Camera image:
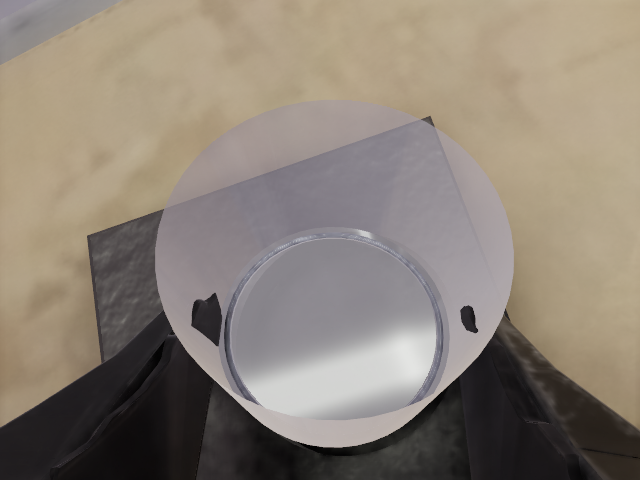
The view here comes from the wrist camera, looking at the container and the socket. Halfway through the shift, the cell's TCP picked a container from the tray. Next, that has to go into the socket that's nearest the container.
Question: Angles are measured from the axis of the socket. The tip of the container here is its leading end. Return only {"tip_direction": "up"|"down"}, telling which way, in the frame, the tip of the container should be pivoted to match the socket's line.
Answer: {"tip_direction": "up"}
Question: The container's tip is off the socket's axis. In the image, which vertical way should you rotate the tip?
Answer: Up
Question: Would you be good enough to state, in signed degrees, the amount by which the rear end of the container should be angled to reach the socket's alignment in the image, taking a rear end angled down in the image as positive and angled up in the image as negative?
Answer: +6°
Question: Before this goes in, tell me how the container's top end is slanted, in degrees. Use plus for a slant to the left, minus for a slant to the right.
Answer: -12°
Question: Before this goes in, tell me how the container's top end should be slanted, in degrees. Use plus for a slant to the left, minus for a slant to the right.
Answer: +12°
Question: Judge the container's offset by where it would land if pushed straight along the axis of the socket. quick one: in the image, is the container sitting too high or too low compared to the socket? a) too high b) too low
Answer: b
